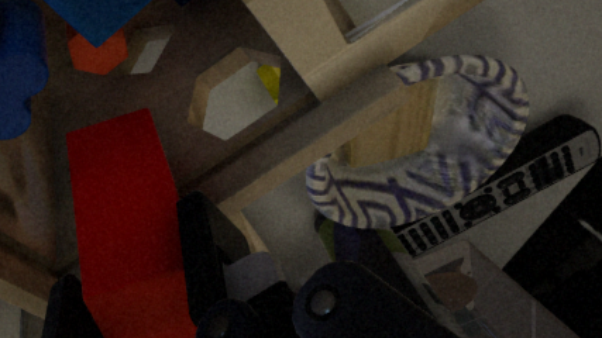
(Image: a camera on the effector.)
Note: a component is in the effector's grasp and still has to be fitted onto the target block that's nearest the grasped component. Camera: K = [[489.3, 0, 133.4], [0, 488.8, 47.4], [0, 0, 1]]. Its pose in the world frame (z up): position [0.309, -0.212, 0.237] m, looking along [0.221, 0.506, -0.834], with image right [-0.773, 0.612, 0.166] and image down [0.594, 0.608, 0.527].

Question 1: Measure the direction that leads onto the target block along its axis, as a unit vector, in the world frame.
[0.00, 0.00, -1.00]

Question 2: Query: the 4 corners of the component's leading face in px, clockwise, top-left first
[64, 131], [148, 105], [165, 165], [89, 189]

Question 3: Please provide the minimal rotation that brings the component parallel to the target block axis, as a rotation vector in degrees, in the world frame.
[0, 1, 0]

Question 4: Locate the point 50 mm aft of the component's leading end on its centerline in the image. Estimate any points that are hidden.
[145, 282]

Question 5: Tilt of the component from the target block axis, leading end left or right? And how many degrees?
Left, 0.6 degrees

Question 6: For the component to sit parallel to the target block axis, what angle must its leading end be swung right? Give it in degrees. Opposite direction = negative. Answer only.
0.6

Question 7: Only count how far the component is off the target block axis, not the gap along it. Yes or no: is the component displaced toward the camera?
No

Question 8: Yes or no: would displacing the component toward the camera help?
Yes

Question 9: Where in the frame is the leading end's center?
[117, 149]

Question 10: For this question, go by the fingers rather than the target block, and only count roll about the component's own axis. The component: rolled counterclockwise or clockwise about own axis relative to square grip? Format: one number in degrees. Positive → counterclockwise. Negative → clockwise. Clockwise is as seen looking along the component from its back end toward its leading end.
-24.8

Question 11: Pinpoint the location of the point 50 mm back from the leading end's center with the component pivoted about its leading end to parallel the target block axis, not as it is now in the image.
[144, 283]

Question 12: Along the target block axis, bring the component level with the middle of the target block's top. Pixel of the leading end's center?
[100, 65]

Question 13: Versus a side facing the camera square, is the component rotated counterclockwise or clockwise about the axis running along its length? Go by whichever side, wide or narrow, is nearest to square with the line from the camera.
Counterclockwise

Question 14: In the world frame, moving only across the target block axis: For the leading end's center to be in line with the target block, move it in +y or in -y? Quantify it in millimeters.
-y, 6.6 mm

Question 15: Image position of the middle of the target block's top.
[98, 50]

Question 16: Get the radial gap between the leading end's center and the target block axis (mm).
7.9 mm
